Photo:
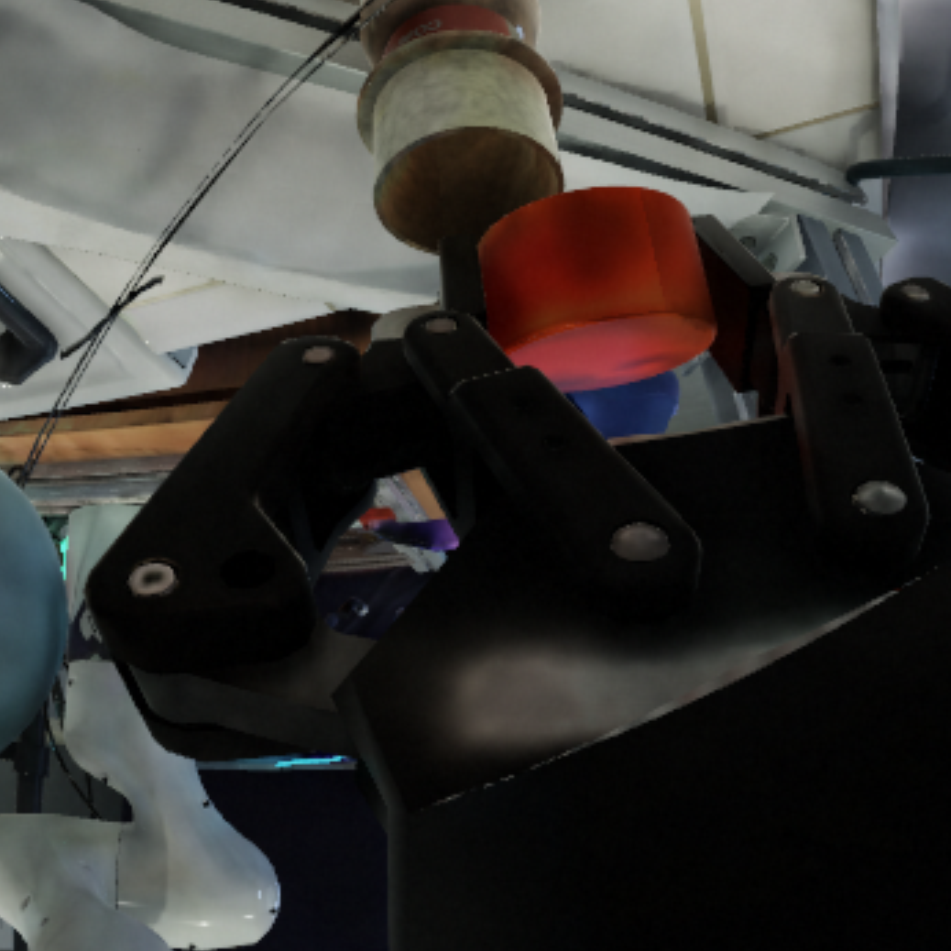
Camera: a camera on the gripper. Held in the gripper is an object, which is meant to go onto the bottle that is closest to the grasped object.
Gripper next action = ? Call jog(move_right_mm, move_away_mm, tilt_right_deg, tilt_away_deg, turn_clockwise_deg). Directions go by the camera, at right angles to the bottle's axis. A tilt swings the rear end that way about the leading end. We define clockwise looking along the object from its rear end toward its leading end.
jog(-20.8, -8.7, 1, -13, 0)
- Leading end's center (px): [584, 240]
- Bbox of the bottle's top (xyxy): [372, 125, 565, 257]
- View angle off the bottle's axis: 48°
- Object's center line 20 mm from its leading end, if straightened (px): [602, 324]
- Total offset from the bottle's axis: 22.5 mm
